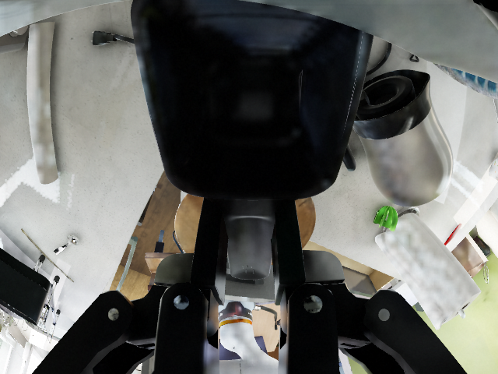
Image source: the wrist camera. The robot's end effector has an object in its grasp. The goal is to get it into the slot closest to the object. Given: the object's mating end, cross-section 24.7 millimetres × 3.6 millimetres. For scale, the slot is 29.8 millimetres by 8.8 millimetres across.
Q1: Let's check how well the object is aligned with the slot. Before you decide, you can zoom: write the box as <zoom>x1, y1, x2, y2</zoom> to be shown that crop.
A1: <zoom>180, 150, 370, 340</zoom>
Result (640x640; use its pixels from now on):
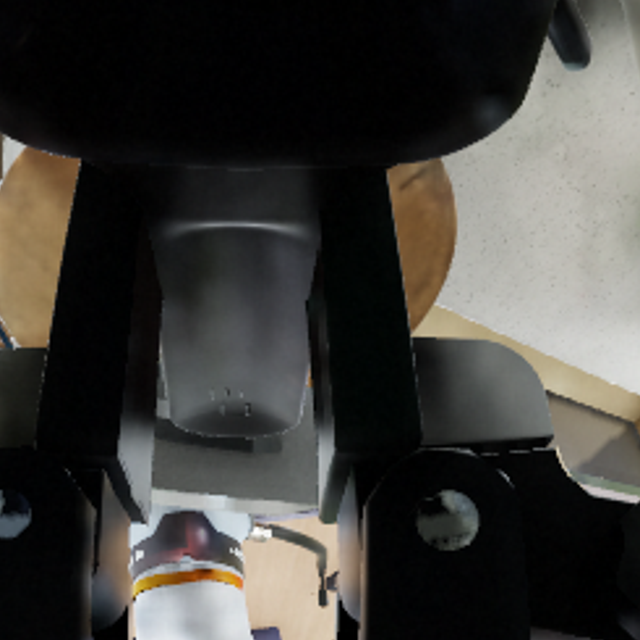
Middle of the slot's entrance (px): (219, 428)
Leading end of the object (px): (234, 429)
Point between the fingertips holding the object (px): (237, 184)
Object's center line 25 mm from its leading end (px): (235, 395)
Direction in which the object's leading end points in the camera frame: [-0.01, 0.59, 0.81]
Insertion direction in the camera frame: [-0.39, 0.51, 0.77]
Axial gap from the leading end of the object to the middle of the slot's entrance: 6.9 mm
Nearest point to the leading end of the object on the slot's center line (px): (232, 422)
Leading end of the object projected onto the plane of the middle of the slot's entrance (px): (221, 435)
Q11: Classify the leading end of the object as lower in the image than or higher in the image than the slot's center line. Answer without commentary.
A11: Lower
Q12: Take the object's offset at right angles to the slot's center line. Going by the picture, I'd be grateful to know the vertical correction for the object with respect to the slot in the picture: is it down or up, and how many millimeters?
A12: Up, 1.5 mm
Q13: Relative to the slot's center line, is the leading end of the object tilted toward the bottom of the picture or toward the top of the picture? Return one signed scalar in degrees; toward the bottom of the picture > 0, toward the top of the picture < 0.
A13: 13
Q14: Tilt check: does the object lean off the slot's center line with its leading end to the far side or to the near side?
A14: Far side
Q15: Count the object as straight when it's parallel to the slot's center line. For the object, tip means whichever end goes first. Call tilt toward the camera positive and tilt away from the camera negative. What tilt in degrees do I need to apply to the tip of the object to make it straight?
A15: +19°
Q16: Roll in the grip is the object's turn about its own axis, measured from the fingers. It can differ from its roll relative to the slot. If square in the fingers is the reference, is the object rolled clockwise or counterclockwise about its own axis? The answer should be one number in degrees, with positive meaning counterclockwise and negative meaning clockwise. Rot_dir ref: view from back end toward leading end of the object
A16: -1
